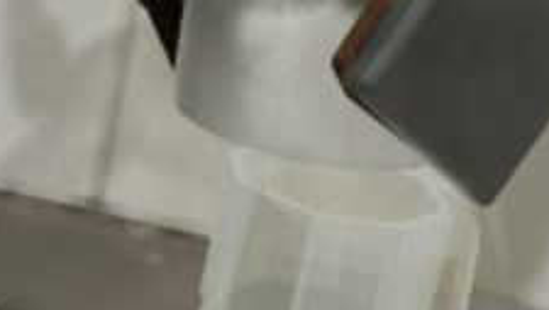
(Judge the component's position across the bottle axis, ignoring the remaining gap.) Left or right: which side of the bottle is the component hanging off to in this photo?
left

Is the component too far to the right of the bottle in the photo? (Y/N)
N

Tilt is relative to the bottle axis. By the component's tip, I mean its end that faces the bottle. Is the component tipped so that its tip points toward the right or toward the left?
Its tip points toward the right.

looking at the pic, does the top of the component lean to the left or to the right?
left
